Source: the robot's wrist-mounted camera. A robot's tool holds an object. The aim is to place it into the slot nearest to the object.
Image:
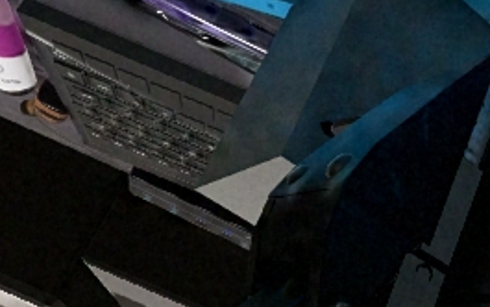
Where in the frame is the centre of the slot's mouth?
(338, 135)
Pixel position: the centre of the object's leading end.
(338, 134)
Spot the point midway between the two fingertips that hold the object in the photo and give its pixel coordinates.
(480, 112)
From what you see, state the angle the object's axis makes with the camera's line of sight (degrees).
28
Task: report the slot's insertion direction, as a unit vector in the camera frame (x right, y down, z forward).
[-0.52, 0.19, 0.83]
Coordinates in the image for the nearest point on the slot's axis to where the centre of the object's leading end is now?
(343, 133)
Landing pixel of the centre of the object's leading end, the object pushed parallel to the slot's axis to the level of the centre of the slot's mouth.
(333, 136)
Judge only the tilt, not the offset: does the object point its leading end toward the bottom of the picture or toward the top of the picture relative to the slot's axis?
up
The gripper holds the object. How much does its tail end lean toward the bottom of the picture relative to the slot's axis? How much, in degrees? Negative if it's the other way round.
7
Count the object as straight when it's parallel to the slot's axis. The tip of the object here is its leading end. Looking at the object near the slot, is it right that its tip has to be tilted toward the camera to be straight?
Yes
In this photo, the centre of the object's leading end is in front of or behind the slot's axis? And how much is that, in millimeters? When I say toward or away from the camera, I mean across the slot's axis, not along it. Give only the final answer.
1.7 mm in front
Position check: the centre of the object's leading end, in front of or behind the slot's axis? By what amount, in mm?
1.7 mm in front
